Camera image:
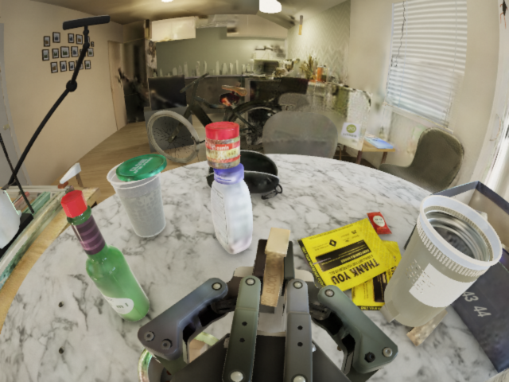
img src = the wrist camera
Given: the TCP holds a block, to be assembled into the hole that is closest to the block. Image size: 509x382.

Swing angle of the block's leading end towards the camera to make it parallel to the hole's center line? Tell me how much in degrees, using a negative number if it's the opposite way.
1
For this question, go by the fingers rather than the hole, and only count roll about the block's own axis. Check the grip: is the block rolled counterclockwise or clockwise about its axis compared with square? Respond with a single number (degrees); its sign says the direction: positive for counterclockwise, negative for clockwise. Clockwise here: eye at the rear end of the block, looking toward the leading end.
-8
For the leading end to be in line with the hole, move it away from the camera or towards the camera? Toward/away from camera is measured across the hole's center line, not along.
away
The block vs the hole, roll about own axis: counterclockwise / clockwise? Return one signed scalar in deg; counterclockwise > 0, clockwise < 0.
-7
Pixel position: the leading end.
(270, 295)
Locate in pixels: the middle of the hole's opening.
(267, 300)
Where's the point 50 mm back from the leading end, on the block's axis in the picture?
(275, 262)
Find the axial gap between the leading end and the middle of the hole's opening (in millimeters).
17.4 mm
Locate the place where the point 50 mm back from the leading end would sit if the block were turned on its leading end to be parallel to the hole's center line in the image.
(275, 261)
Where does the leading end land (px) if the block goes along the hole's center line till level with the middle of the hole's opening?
(269, 303)
